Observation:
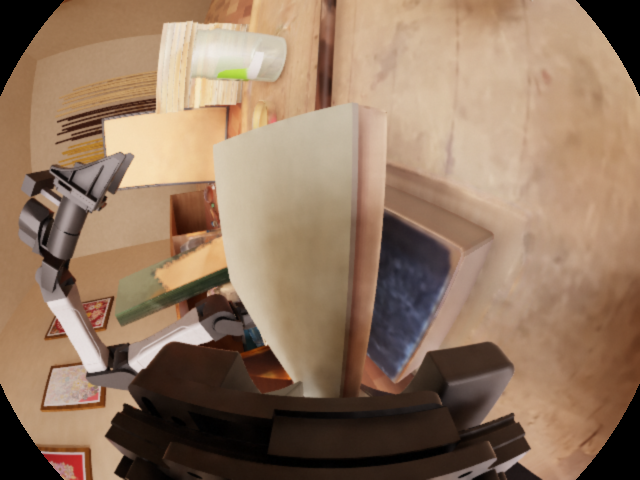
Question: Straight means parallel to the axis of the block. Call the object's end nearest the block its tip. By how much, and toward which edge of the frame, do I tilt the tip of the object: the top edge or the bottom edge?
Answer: 2° toward the bottom edge
